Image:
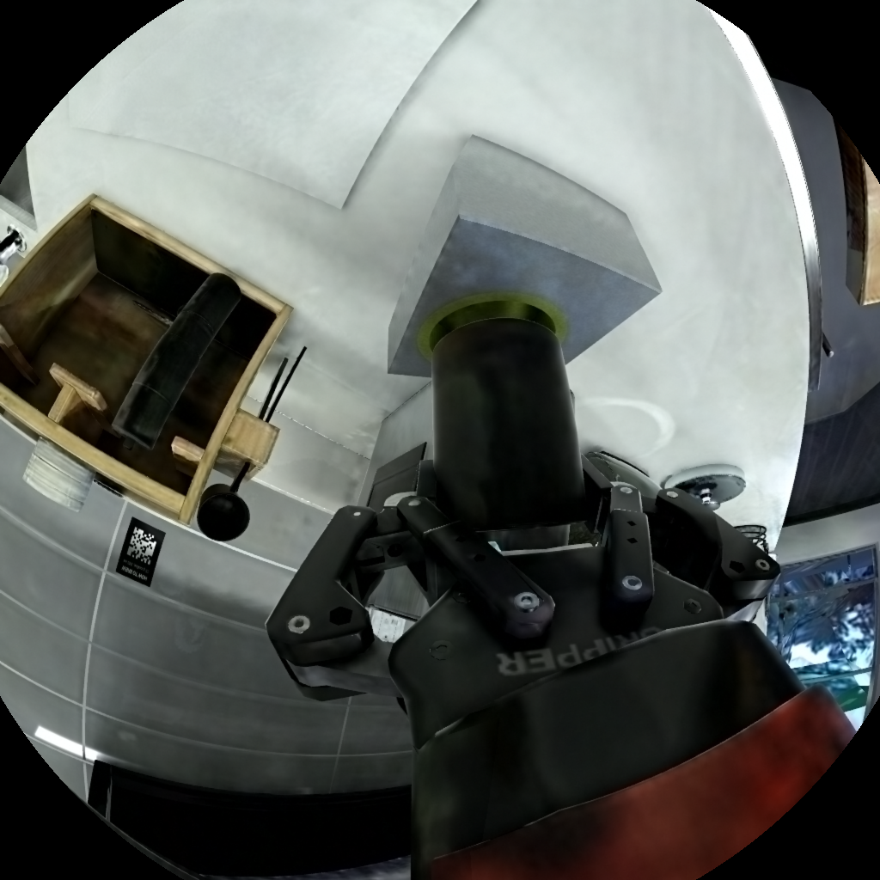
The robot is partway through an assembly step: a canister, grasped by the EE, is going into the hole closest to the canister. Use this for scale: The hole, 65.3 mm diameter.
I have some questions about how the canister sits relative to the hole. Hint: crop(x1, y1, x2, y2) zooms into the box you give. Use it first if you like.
crop(400, 200, 730, 530)
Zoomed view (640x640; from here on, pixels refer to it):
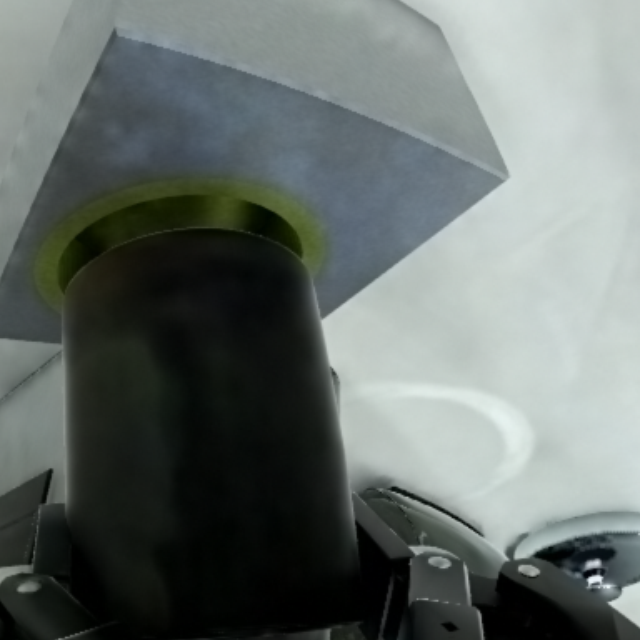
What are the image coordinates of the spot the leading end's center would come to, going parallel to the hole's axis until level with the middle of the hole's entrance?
(183, 266)
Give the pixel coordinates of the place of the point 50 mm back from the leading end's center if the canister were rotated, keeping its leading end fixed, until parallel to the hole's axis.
(208, 490)
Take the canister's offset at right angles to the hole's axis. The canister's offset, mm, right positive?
0.8 mm
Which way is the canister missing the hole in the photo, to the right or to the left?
It's missing it to the right.
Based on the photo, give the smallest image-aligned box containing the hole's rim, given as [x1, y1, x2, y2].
[56, 194, 302, 328]
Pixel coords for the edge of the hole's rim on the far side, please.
(188, 327)
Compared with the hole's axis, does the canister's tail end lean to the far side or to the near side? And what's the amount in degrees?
Near side, 1 deg
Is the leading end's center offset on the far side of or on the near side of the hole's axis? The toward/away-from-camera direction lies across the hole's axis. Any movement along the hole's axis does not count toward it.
Near side
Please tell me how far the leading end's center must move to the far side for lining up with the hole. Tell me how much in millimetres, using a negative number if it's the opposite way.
2.6
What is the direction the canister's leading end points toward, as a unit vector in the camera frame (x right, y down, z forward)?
[-0.04, -0.96, 0.29]
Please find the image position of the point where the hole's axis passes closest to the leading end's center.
(184, 302)
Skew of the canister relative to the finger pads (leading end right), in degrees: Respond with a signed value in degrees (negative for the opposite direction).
0
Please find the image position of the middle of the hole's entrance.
(180, 271)
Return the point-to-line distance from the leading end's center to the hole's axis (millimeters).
2.7 mm
